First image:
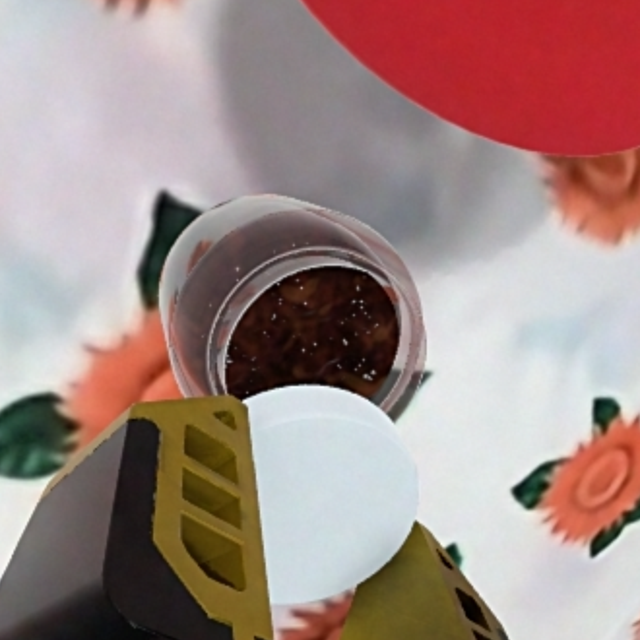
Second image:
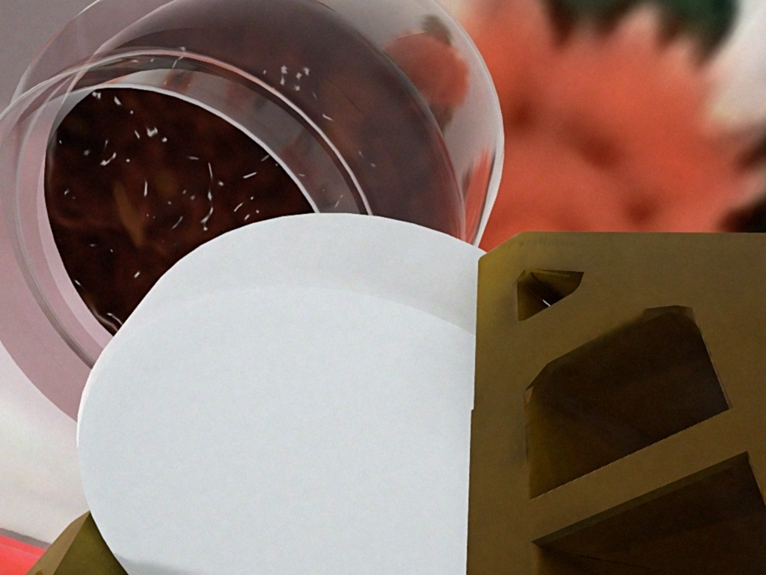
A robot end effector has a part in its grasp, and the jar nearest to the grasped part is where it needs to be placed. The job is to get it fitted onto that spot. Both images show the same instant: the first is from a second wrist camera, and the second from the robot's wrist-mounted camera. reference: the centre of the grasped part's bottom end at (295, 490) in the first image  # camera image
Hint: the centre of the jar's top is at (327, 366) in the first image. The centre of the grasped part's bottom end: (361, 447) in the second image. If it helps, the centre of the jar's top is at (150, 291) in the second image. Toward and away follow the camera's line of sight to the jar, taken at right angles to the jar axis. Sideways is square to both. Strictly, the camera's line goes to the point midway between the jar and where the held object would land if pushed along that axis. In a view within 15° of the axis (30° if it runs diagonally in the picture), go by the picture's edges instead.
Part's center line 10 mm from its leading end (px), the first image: (303, 517)
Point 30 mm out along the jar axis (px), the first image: (377, 424)
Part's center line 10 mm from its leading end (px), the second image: (339, 513)
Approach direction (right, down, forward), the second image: [0.26, -0.41, 0.87]
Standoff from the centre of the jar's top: 5.4 mm
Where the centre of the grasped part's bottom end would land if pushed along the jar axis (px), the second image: (374, 420)
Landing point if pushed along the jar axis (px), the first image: (289, 479)
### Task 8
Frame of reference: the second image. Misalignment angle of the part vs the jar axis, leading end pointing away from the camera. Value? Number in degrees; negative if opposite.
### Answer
-2
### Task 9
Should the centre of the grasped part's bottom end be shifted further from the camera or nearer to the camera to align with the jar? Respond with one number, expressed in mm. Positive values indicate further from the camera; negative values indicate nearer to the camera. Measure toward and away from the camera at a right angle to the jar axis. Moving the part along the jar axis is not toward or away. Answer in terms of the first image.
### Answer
-20.4
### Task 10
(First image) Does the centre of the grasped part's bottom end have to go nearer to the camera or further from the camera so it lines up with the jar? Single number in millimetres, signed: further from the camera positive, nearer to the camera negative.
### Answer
-20.4
